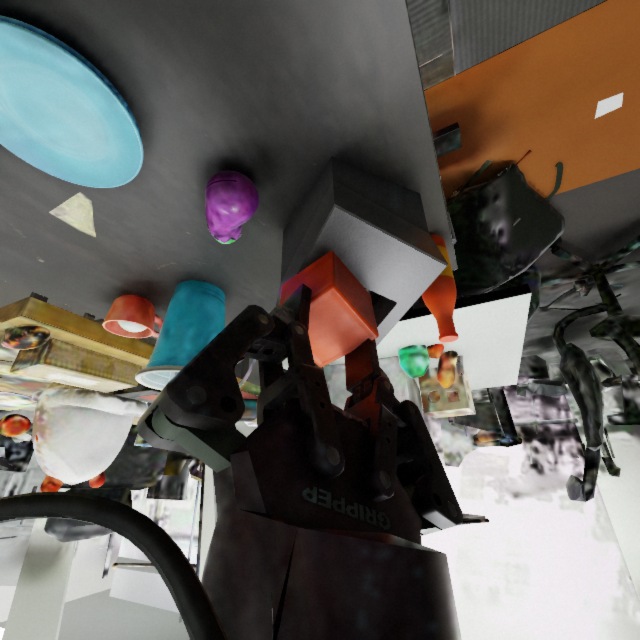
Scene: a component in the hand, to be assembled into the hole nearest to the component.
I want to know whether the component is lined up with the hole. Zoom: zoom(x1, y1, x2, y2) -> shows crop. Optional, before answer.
zoom(180, 130, 450, 400)
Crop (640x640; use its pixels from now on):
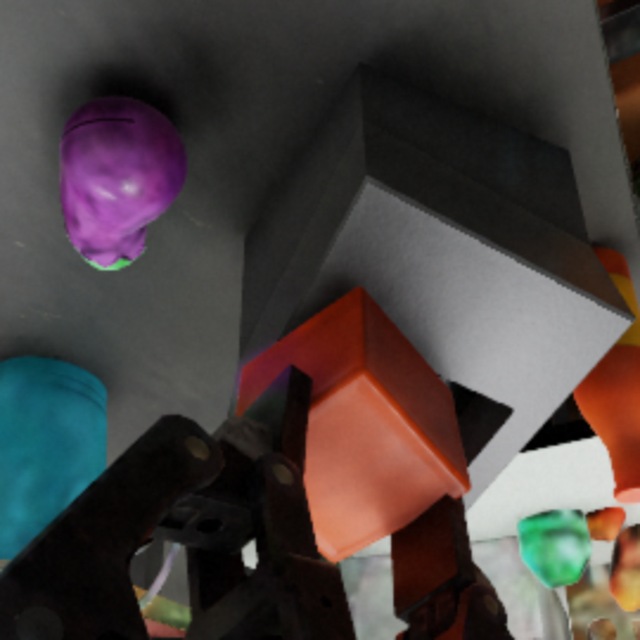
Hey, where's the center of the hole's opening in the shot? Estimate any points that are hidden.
(411, 434)
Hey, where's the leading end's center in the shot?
(347, 379)
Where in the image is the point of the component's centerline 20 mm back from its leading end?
(346, 419)
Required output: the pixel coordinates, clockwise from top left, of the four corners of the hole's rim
(383, 348), (516, 409), (435, 505), (313, 456)
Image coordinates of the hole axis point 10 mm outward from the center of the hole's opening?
(414, 453)
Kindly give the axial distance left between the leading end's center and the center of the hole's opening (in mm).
1
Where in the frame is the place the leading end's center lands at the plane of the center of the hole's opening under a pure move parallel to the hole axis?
(347, 378)
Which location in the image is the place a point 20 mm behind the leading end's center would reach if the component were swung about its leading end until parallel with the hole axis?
(347, 419)
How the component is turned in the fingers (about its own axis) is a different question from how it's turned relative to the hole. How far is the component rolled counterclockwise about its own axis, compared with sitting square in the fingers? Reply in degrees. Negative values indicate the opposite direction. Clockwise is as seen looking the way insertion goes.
-12
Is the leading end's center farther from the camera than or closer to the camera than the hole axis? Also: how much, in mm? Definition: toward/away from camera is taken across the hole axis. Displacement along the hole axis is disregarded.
23 mm closer
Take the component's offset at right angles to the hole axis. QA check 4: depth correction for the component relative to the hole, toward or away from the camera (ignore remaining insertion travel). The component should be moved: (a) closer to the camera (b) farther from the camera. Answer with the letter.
b
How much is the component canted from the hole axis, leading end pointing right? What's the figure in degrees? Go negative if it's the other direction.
1
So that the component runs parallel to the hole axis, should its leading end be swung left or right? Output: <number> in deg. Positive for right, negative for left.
-1
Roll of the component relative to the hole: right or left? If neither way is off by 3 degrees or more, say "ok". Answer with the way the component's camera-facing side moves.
Right
